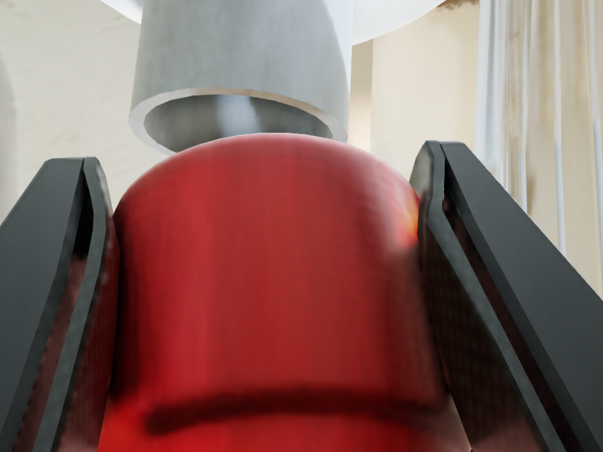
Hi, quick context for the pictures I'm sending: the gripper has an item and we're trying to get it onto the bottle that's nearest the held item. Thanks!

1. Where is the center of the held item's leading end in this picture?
[267, 227]
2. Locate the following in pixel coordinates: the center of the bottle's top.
[238, 135]
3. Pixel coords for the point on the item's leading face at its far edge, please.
[263, 304]
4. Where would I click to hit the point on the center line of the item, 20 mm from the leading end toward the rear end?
[279, 441]
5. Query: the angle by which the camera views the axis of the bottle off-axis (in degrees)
68°
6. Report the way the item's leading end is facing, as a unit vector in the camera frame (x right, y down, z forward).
[-0.05, -0.80, 0.60]
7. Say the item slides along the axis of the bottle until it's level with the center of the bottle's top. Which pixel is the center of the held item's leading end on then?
[275, 113]
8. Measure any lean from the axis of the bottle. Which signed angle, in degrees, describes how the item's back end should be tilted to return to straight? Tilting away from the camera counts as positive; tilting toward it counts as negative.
+20°
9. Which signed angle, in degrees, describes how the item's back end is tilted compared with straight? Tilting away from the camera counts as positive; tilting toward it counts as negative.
-20°
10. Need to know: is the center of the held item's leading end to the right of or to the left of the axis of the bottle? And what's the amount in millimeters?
right, 3.5 mm
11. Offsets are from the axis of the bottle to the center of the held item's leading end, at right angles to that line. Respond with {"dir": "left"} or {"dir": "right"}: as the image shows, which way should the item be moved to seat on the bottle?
{"dir": "left"}
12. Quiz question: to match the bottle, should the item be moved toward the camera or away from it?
Away from it
